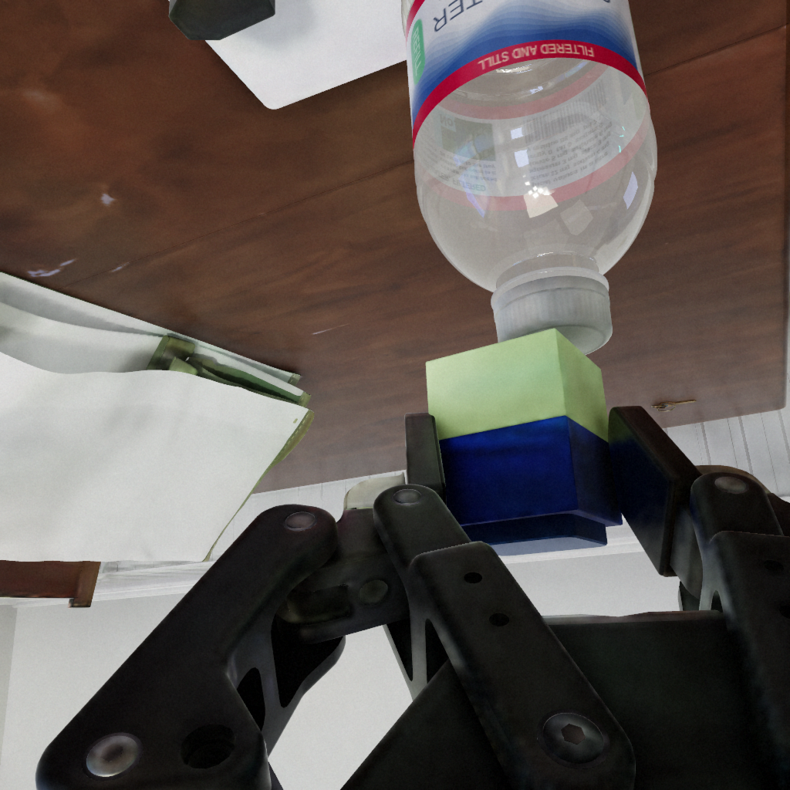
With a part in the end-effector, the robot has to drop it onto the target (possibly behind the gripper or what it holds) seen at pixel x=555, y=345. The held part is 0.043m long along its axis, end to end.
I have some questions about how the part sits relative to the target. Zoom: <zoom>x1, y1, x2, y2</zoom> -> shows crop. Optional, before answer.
<zoom>290, 210, 690, 610</zoom>
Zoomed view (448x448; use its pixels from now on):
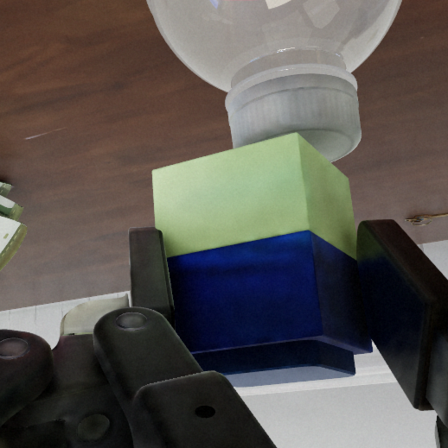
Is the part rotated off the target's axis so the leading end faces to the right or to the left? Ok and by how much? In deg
Right, 1°
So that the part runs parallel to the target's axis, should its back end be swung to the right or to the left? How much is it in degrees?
Right, 1°
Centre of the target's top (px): (297, 151)
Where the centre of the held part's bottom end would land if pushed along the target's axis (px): (249, 147)
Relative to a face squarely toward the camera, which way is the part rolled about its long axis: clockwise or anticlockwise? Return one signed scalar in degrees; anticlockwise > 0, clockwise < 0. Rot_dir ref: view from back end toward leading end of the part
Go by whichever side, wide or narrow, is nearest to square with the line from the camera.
21
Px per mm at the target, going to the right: 4.7
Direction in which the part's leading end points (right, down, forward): [-0.04, -0.95, 0.32]
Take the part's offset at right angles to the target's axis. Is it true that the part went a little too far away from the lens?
No
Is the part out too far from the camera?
No
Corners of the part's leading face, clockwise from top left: (150, 169), (297, 131), (348, 177), (217, 206)
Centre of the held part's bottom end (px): (252, 173)
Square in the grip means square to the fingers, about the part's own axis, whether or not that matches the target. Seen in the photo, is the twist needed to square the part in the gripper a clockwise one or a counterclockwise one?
It's a clockwise twist.
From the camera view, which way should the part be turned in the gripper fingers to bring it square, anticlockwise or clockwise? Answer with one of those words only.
clockwise
